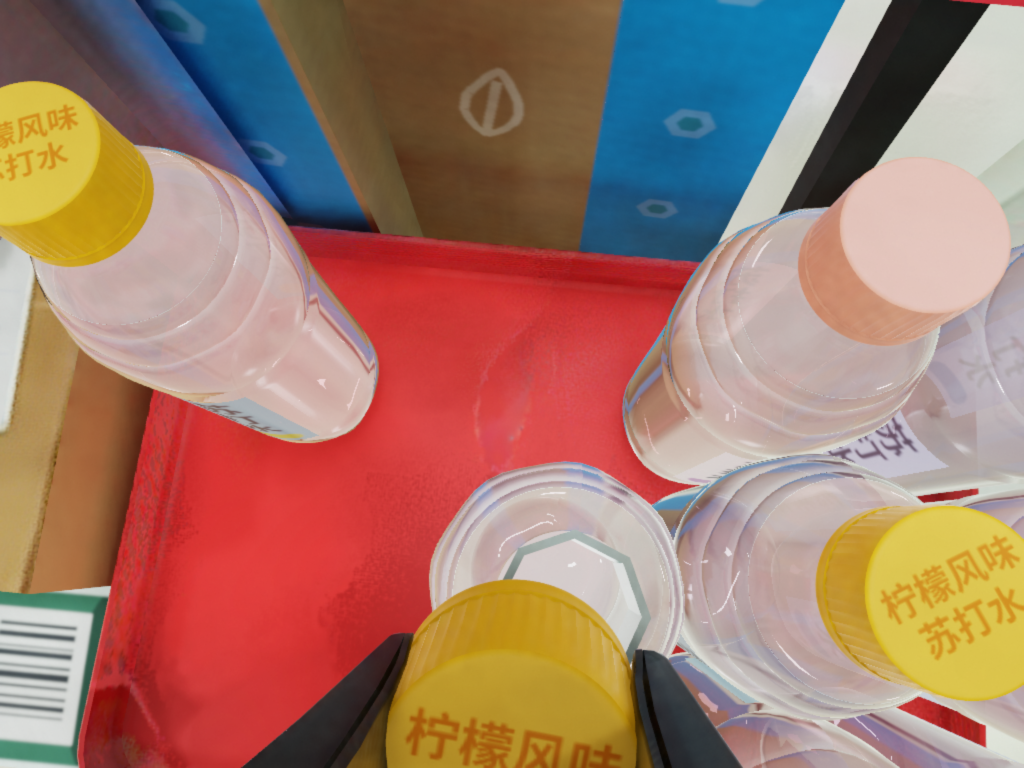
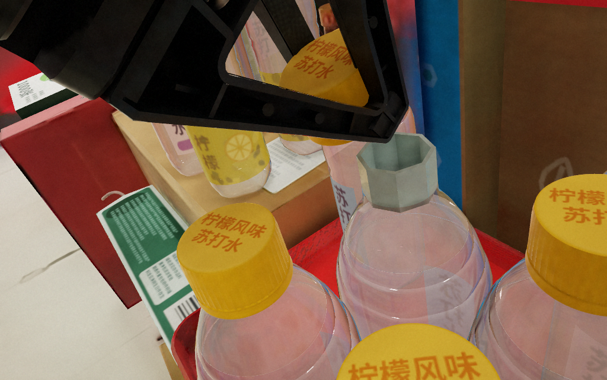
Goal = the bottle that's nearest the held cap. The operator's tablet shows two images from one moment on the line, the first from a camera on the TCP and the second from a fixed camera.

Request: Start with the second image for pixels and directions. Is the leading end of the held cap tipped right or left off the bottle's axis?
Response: right
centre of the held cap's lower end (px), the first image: (516, 691)
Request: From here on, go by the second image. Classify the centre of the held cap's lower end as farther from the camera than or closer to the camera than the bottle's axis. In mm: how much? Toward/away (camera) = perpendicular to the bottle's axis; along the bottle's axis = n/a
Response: 0 mm
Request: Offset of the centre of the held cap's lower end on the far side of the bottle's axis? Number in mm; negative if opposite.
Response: 0
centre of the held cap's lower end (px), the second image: (349, 108)
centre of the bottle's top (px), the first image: (570, 611)
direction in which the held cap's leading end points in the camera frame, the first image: [0.06, -0.10, 0.99]
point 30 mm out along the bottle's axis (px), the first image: (585, 633)
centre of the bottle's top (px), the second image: (395, 151)
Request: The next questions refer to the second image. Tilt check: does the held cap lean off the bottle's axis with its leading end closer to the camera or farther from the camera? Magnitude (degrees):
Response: farther, 11°
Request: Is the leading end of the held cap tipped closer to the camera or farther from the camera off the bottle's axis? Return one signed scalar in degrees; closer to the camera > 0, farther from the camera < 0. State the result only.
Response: -11
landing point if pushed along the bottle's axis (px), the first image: (517, 668)
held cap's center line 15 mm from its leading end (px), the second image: (328, 70)
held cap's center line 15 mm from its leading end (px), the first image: (509, 760)
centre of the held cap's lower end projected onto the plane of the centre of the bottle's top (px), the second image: (358, 157)
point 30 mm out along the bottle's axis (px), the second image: (384, 65)
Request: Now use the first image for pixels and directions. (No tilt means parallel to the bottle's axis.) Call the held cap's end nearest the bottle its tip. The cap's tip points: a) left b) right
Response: b
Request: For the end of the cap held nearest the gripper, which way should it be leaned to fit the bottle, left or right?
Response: right
